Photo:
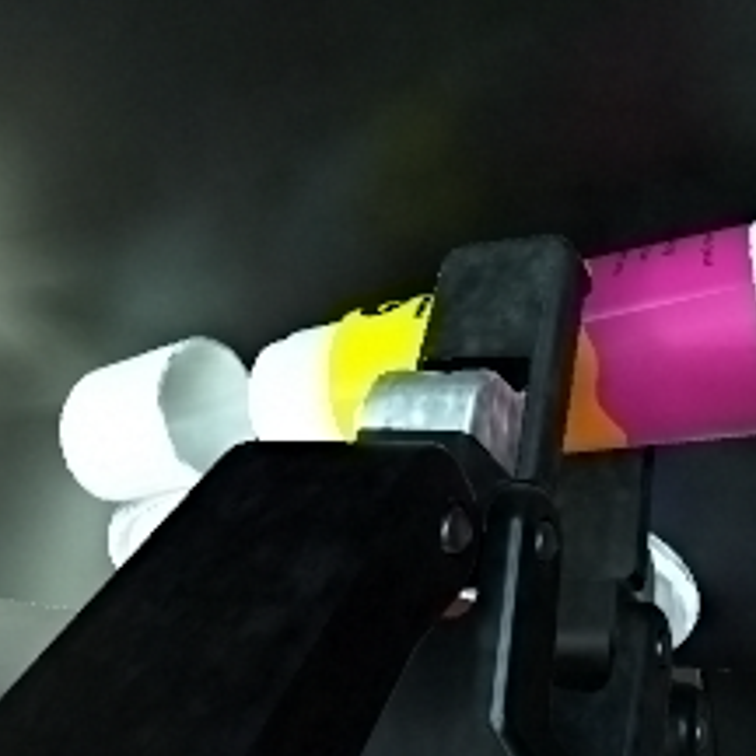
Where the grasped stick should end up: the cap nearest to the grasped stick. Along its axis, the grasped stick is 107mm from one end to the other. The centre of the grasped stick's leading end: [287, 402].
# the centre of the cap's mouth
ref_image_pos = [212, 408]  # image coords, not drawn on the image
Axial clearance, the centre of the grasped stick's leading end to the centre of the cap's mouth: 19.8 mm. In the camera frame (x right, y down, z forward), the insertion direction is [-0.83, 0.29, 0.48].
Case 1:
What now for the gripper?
Tilt the grasped stick's rear end 4° toward the top of the picture, pivoting on its leading end. Move the grasped stick 2.6 mm toward the top of the picture. Then guide it straight in.
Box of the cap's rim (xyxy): [161, 342, 257, 476]
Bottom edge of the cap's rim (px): [227, 475]
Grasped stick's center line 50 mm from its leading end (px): [523, 364]
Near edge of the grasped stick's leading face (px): [247, 412]
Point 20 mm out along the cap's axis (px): [287, 388]
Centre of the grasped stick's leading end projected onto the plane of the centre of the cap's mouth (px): [213, 420]
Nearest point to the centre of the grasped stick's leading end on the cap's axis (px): [286, 388]
